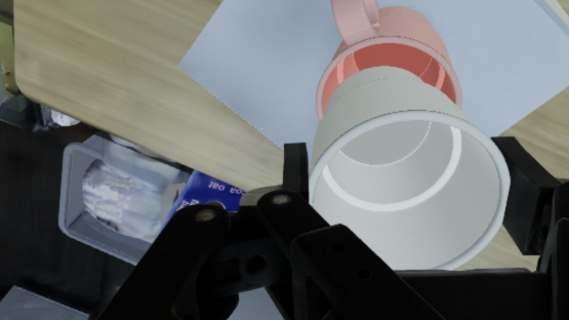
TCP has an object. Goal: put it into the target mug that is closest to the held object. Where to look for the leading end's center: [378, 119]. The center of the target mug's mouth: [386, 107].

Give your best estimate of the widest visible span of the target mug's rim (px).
134 px

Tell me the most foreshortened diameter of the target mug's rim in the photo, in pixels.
118 px

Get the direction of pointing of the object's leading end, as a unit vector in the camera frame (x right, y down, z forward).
[0.03, -0.52, 0.86]

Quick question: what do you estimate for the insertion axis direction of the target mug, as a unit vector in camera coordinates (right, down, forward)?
[0.20, -0.59, 0.78]

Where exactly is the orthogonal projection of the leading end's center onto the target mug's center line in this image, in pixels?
[385, 117]

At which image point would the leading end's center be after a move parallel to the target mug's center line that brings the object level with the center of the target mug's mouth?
[380, 108]

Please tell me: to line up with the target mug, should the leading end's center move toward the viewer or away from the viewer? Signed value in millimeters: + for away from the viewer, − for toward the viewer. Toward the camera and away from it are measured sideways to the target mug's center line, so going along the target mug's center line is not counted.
-0.8

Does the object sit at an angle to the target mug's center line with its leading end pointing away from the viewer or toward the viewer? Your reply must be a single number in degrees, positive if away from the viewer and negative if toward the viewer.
6

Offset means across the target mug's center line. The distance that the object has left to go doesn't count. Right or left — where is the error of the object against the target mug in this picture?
Left

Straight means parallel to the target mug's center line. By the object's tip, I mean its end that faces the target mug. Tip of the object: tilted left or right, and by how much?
Left by 10°

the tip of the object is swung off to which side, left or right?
left
